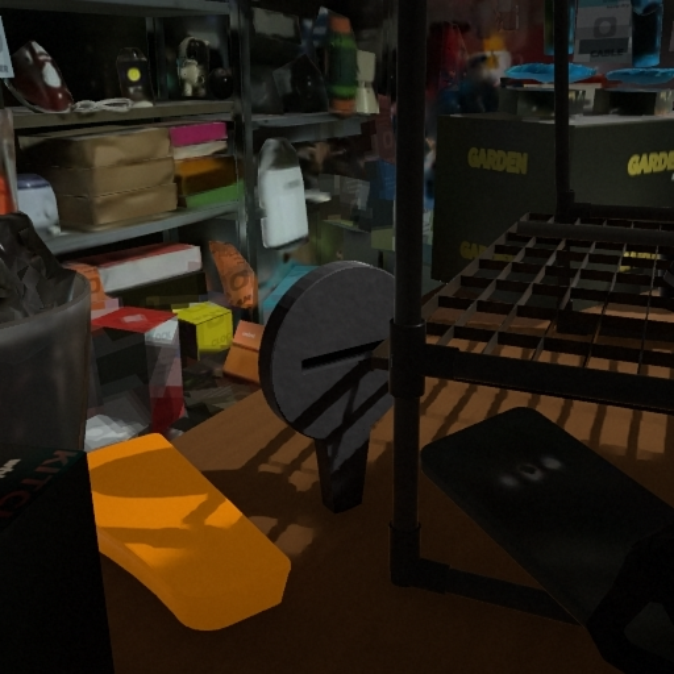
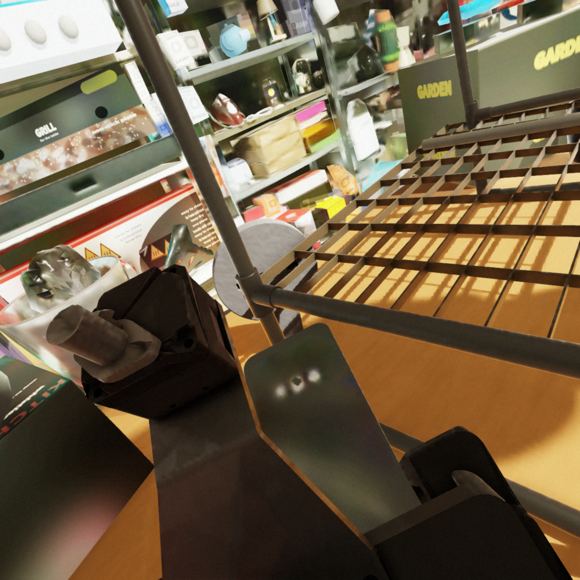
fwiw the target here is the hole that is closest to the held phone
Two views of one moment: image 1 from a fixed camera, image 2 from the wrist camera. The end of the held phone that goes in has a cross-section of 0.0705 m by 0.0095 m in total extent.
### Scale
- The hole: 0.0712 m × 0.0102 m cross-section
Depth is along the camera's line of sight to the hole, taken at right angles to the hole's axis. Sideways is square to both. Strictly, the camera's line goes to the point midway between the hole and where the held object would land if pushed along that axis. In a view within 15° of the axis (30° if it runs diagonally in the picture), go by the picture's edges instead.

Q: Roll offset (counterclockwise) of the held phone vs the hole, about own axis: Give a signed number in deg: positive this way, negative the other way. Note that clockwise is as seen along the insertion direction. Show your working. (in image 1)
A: Across its leading end, its midline runs from (419, 452) to (517, 411)
Matched to the hole, that would run from (420, 445) to (516, 418)
So it's rolled about 8° counterclockwise
=> 8
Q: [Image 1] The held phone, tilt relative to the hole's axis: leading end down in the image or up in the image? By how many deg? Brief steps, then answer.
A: Leading end at (470, 431)
50 mm back along its center line: (542, 490)
If it were straight, that would be at (551, 473)
The difference has a component of 19.2 px down in the image
At about 2.28 px/mm, that's 19.2 / 2.28 = 8.4 mm
Its tail end leans asin(8.4 / 50) = 10° that way, so its leading end points up in the image
=> up, 10°
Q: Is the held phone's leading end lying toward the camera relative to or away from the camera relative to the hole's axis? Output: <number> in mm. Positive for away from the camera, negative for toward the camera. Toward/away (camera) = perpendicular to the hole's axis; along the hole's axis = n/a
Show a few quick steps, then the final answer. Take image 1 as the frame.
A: Image 1: leading end at (470, 431), hole at (349, 355)
Image 2: leading end at (284, 342), hole at (267, 274)
Let g be the gap along the axis, d the offset away from image 1's camera, and s the offset downward in image 1
s ≈ 7.0 mm
In image 1 it looks 69.4 mm out along the axis: 0.66 g + 0.75 d - 0.01 s = 69.4
In image 2 it looks -14.6 mm across the axis (right is positive): 0.76 d - 0.64 s = -14.6
Solving: g = 120.4 mm, d = -13.3 mm
=> -13.3
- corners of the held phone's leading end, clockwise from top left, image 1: (419, 445), (518, 404), (517, 418), (419, 460)
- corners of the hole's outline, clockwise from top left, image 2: (235, 284), (296, 257), (299, 265), (239, 292)
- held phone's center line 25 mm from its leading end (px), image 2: (293, 367)
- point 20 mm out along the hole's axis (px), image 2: (272, 282)
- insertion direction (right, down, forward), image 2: [-0.28, -0.43, 0.86]
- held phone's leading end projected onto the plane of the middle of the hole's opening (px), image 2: (254, 279)
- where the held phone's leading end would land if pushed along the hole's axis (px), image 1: (330, 358)
